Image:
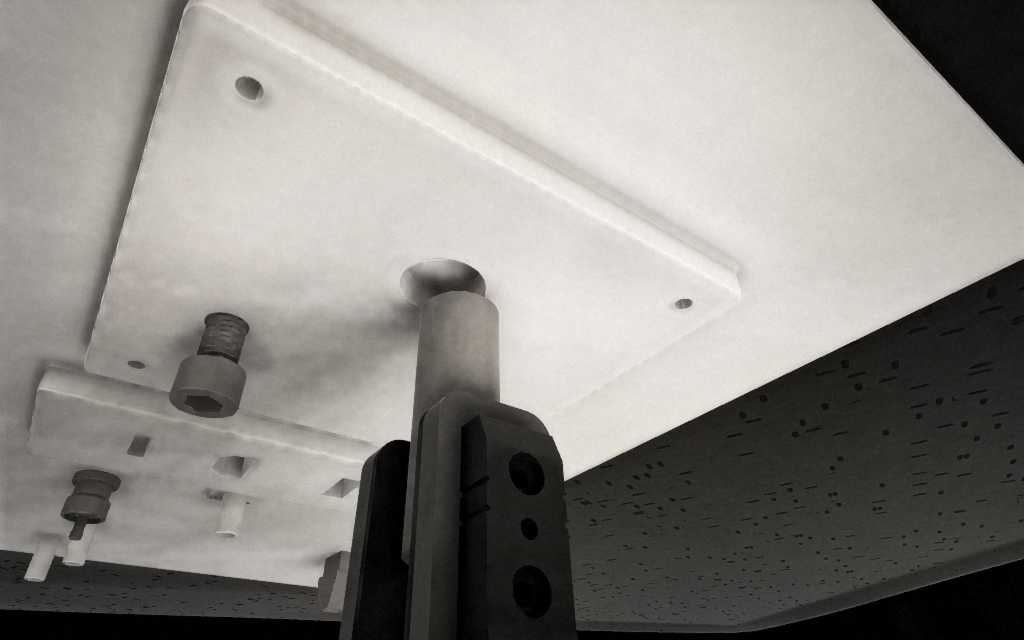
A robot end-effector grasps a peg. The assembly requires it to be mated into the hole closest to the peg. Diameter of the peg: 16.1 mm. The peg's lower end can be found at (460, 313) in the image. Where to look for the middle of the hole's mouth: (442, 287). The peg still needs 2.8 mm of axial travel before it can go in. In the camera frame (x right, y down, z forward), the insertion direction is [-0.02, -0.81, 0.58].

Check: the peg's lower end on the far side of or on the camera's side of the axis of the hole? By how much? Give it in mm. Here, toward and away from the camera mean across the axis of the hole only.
Far side, 4.9 mm

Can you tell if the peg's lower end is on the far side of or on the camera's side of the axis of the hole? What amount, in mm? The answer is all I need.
Far side, 4.9 mm

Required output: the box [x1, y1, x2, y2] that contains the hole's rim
[399, 259, 485, 312]

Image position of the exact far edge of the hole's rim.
(441, 312)

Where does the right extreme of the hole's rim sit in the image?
(485, 289)

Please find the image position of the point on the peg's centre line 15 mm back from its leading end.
(457, 376)

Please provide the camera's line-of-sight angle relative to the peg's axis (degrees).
54 deg

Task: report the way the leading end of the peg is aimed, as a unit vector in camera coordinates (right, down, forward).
[-0.02, -0.81, 0.58]

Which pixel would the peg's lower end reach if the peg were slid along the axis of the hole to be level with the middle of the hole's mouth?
(460, 302)

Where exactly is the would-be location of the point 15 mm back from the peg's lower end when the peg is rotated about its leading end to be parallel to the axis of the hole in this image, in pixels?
(457, 376)
